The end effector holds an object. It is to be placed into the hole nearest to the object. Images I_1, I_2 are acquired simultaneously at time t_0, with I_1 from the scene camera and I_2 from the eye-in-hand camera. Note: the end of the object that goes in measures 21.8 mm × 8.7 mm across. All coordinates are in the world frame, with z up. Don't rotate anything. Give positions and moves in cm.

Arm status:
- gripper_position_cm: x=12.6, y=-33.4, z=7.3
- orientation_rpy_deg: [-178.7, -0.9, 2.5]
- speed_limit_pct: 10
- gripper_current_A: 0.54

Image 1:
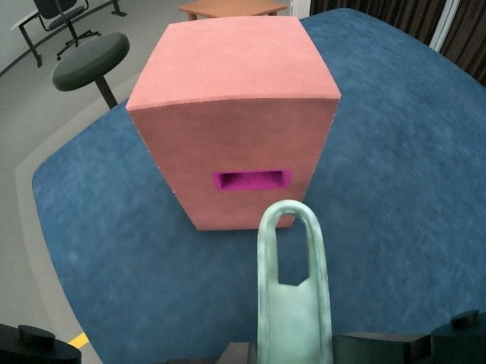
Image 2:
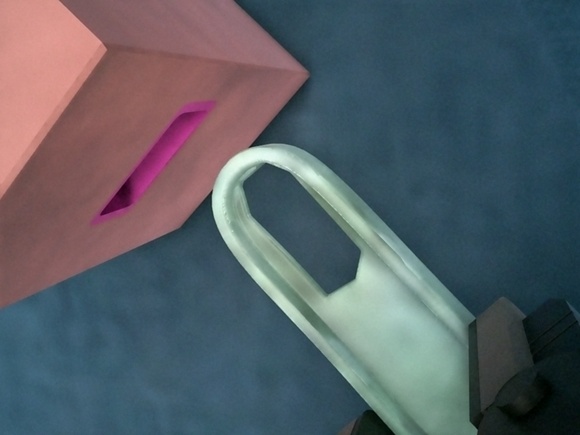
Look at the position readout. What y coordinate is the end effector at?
-33.4 cm

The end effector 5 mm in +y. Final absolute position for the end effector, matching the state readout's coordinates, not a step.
x=12.6, y=-32.9, z=7.3
